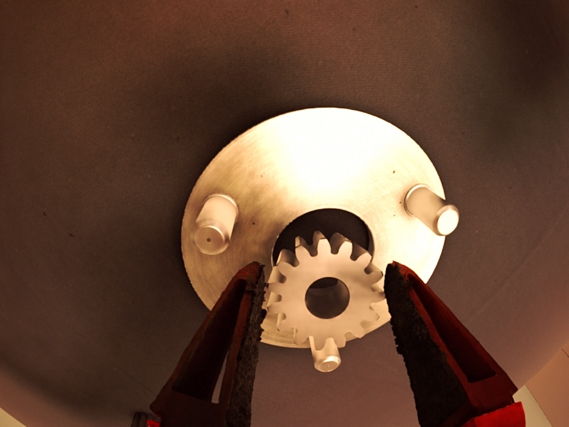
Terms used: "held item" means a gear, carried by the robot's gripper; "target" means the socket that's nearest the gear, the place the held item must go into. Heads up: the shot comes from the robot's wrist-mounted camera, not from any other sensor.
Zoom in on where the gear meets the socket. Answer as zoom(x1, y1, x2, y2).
zoom(210, 150, 440, 380)
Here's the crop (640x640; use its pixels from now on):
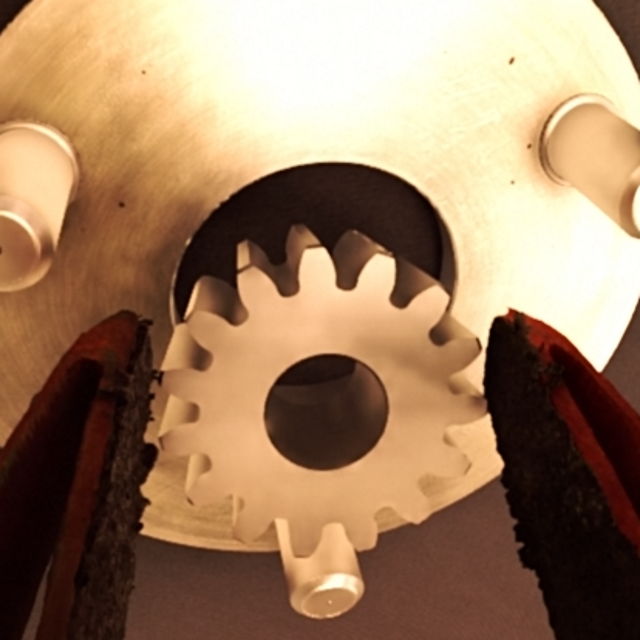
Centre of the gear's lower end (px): (308, 359)
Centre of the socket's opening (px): (319, 299)
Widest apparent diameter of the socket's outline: 290 px
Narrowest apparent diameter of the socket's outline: 238 px
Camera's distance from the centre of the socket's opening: 13.1 cm
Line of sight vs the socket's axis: 34.8 deg
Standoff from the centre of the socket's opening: 15.1 mm
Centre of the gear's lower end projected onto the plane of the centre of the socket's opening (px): (293, 306)
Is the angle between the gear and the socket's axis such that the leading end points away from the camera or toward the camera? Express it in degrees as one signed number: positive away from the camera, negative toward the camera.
+22.1
